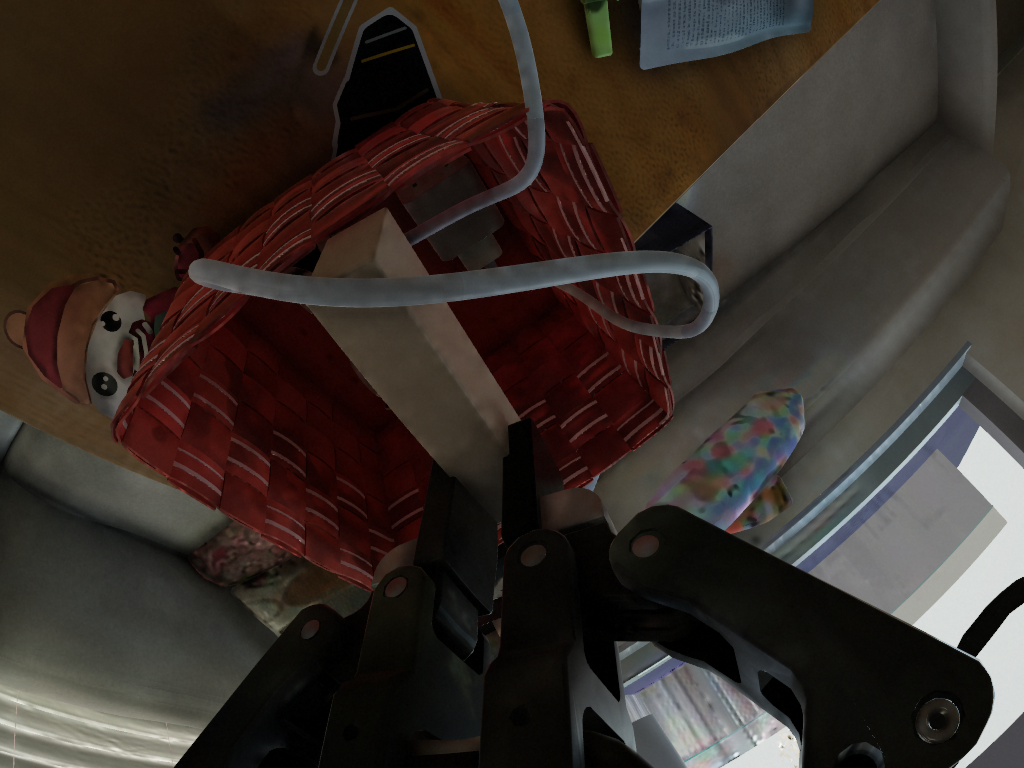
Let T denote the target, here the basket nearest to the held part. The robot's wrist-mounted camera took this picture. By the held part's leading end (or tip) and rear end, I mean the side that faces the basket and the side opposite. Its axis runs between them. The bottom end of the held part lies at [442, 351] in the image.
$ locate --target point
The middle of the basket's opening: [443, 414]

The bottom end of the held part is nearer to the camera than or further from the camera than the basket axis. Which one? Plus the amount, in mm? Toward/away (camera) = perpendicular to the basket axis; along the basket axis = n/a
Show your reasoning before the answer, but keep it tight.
Leading end at [442, 351], basket at [443, 414]
Gap along the axis ≈ 8.3 mm
Pushed straight in, it lands at [433, 333]
Its miss has a component of 77.4 px nearer to the camera
Scale that way ≈ 2.89 px/mm
Offset = 77.4 / 2.89 = 26.8 mm
Answer: nearer, 26.8 mm

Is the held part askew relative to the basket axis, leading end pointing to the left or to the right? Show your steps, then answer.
Leading end at [442, 351]
20 mm back along its center line: [444, 408]
If it were straight, that would be at [469, 405]
The difference has a component of 24.0 px to the left
At about 4.83 px/mm, that's 24.0 / 4.83 = 5.0 mm
Its rear end leans asin(5.0 / 20) = 14° that way, so its leading end points to the right
Answer: right

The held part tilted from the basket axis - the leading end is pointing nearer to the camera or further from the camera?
further

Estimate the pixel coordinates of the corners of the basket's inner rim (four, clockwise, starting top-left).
[119, 415], [545, 91], [670, 409], [395, 585]

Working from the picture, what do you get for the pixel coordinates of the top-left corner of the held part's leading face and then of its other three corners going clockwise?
[326, 239], [386, 205], [532, 436], [484, 455]

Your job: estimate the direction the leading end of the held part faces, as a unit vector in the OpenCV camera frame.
[-0.12, -0.63, 0.76]
